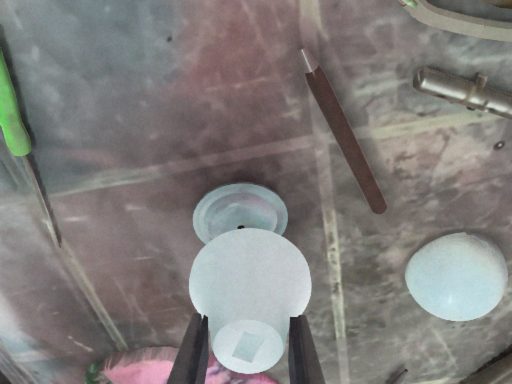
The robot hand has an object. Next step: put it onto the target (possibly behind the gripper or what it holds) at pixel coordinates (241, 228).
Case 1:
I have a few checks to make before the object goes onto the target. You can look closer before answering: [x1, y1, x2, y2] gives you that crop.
[100, 114, 370, 384]
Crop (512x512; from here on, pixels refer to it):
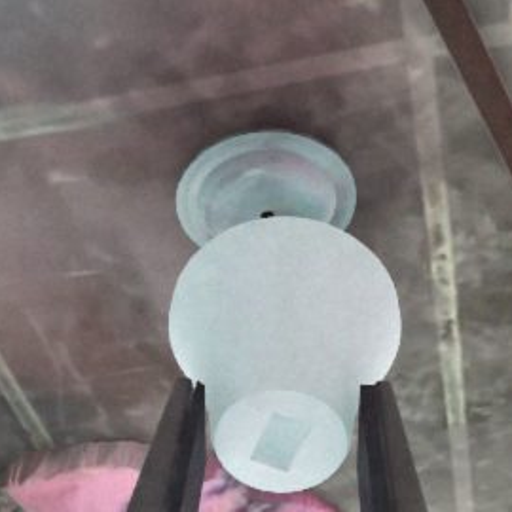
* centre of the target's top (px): (267, 216)
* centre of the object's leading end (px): (285, 312)
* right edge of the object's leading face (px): (397, 308)
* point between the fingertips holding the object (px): (282, 424)
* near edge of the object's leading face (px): (280, 214)
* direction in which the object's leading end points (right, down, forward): [0.01, -0.42, 0.91]
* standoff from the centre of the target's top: 28.5 mm
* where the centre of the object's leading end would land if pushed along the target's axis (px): (279, 235)
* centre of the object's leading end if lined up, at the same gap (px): (272, 293)
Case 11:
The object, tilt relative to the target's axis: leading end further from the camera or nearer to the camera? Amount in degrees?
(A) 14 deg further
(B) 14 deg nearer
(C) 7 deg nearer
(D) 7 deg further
A
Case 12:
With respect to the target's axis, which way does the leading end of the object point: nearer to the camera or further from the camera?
further
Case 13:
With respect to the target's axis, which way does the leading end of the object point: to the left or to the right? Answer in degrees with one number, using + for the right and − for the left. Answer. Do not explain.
4
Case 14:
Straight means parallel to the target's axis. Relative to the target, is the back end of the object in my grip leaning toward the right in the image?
No
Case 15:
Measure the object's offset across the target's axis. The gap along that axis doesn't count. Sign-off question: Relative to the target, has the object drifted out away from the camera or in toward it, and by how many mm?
Out away from the camera, 7.6 mm
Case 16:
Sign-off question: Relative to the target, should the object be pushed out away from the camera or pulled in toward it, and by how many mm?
In toward the camera, 7.6 mm
